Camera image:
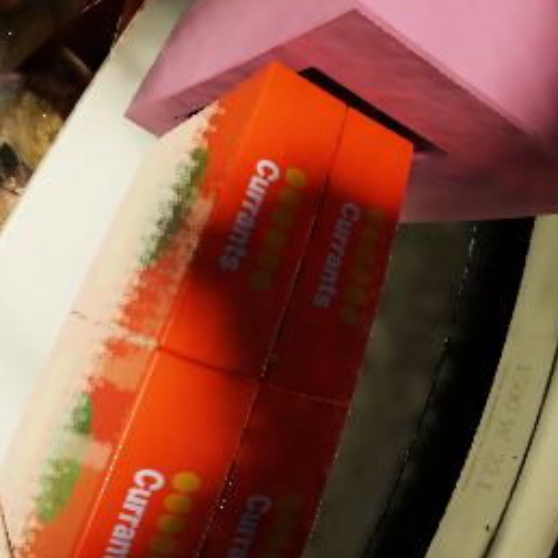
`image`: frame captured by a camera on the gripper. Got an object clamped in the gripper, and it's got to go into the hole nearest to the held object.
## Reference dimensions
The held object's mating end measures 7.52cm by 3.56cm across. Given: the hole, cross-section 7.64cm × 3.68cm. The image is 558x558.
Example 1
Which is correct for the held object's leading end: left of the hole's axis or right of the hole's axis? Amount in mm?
left, 5.4 mm

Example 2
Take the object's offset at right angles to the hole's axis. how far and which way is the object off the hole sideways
5.4 mm left

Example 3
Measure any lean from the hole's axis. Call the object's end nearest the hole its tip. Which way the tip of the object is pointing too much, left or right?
It points too much to the left.

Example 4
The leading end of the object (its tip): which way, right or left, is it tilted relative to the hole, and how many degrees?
Left, 3°

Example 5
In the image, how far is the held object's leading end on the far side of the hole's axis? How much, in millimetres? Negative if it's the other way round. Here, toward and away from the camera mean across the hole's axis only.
1.5

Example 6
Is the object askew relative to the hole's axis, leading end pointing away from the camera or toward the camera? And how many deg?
away, 7°

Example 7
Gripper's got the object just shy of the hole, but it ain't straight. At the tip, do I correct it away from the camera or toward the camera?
Toward

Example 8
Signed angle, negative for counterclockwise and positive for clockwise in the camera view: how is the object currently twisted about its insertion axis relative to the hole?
-2°

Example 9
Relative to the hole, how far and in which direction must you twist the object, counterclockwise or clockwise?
Twist it 2° clockwise.

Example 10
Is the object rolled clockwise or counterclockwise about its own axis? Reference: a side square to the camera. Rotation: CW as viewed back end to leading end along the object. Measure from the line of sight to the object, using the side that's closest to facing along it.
clockwise

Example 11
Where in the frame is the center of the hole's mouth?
[287, 136]

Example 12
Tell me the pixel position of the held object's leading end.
[257, 148]

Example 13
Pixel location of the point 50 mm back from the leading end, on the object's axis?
[183, 340]

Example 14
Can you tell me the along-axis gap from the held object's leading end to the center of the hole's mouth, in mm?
5.2 mm

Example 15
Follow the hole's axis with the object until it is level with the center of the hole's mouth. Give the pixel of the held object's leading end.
[265, 129]

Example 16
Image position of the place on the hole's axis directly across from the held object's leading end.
[279, 155]

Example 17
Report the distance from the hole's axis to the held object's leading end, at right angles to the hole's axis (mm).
5.7 mm
